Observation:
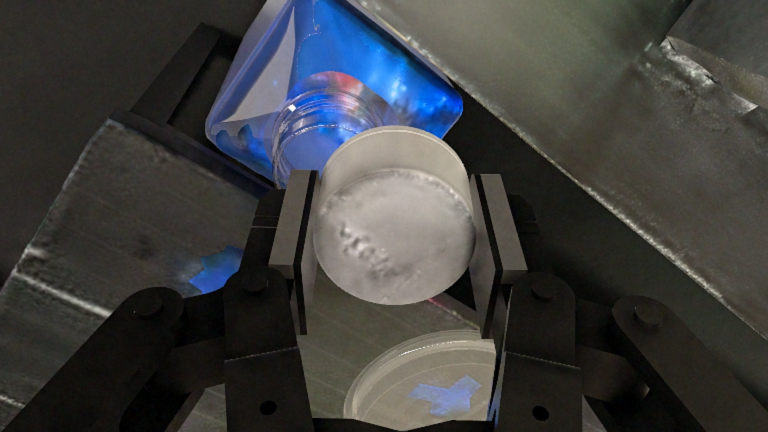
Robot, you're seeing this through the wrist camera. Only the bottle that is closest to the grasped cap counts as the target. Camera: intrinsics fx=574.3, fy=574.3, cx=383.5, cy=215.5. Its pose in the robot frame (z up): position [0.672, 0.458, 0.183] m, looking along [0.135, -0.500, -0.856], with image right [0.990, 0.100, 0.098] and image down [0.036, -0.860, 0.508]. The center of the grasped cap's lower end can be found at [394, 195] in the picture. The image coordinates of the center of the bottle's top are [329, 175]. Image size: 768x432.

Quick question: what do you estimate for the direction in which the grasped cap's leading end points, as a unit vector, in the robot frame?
[0.11, 0.02, -0.99]
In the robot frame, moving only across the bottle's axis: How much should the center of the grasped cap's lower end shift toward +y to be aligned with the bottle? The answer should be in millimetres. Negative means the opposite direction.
-3.8
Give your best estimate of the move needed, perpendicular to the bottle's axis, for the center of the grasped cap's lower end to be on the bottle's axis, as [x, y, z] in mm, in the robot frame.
[-16.9, -3.8, 0.0]
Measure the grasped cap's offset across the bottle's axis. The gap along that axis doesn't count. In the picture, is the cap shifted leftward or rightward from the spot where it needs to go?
It's shifted rightward.
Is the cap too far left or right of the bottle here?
right
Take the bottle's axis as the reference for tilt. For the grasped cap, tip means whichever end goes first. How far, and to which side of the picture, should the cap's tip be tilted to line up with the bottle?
6° to the left
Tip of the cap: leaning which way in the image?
Right
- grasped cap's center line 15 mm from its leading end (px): [394, 224]
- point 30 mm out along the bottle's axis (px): [331, 229]
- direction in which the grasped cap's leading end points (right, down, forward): [0.01, -0.52, 0.86]
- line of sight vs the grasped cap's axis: 29°
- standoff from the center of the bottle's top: 17.7 mm
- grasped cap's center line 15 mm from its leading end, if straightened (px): [400, 224]
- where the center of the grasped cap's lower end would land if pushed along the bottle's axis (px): [387, 166]
